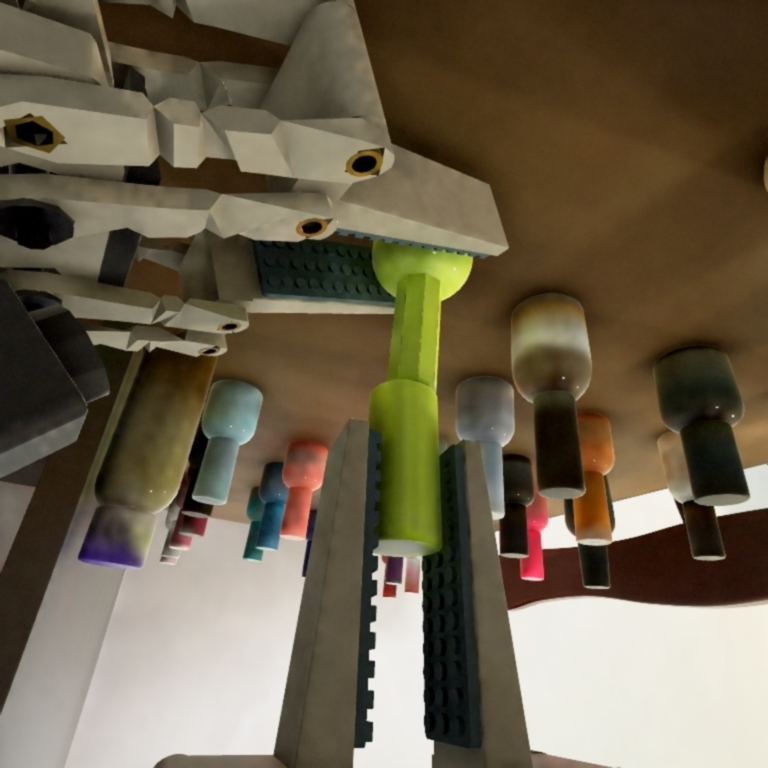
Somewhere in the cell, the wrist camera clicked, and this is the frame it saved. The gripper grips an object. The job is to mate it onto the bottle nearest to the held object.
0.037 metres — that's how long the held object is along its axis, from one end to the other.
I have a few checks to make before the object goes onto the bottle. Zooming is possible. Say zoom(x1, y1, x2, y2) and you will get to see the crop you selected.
zoom(310, 300, 550, 540)
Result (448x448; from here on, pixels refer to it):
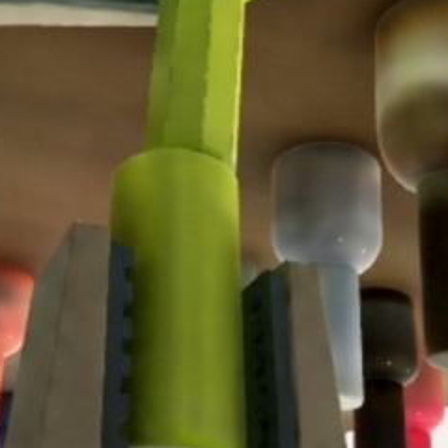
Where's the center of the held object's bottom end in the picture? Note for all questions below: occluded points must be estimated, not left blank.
[174, 179]
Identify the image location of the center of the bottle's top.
[189, 165]
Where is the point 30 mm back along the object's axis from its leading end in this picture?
[170, 404]
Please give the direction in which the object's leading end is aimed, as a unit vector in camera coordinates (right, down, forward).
[0.04, -0.85, 0.52]
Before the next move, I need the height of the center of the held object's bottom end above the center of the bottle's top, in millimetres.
3.1 mm
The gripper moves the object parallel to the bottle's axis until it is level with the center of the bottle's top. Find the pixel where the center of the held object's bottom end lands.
[175, 159]
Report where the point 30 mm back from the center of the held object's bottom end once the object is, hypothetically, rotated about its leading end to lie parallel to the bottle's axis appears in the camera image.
[155, 408]
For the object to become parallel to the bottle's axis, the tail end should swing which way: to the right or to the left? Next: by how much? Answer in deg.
left, 3°
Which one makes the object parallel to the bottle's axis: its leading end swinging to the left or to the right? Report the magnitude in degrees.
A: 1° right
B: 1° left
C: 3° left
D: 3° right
D
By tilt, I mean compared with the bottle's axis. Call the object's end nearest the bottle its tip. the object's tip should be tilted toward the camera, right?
yes
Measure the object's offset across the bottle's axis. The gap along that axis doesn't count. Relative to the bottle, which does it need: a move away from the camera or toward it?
away
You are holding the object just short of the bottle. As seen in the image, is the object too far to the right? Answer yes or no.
No
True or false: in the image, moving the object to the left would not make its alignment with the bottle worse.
False
